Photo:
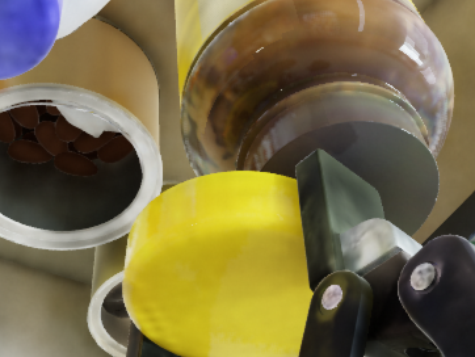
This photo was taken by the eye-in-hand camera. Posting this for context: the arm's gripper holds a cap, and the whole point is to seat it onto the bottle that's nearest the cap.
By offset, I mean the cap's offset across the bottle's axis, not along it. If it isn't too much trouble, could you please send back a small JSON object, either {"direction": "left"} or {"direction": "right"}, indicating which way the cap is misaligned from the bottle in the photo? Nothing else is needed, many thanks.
{"direction": "left"}
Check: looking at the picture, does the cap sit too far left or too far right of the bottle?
Too far left
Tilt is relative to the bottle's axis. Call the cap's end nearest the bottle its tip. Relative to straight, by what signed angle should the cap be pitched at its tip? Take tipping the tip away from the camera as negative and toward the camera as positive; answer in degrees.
-3°
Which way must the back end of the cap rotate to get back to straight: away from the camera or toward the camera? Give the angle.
Toward the camera, 3°
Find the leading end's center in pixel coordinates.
(242, 254)
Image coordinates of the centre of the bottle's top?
(345, 202)
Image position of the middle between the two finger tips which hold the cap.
(246, 233)
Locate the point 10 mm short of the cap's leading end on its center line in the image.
(242, 287)
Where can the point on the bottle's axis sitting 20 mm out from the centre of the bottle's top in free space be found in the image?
(364, 258)
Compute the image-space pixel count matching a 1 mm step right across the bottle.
3.9
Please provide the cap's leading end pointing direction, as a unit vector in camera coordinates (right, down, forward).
[-0.01, -0.69, 0.72]
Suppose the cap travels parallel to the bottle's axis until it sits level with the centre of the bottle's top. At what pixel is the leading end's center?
(238, 225)
